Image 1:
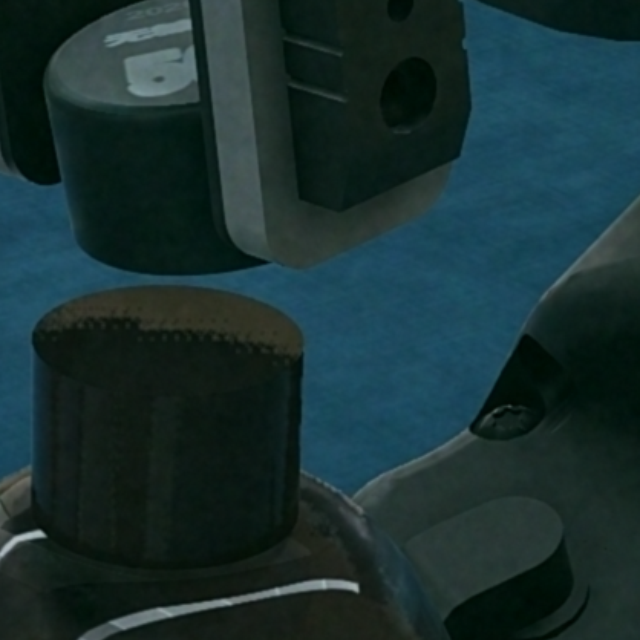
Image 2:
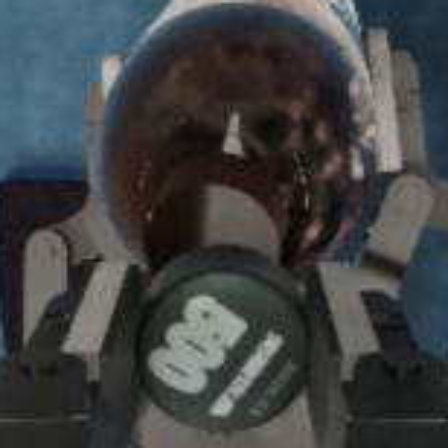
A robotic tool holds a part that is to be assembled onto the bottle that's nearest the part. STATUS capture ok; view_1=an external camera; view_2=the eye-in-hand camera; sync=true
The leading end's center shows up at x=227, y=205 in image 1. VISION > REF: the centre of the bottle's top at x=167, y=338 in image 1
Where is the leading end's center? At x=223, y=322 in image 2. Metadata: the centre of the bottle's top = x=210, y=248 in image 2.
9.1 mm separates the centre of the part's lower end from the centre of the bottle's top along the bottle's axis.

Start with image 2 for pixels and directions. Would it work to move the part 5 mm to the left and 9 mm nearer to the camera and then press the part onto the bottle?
No. Tilt the part's tail end 3° to the left and 10° further from the camera, pivoting on its leading end. Then make that move, and push it straight on.
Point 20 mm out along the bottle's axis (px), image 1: x=170, y=126
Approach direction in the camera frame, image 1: [0.01, 0.90, 0.43]
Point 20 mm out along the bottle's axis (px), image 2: x=196, y=301
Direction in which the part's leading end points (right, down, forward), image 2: [0.01, -0.05, 1.00]
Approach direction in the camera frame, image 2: [0.10, -0.21, 0.97]
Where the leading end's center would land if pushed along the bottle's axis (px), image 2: x=228, y=297
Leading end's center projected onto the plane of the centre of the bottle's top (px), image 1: x=225, y=298
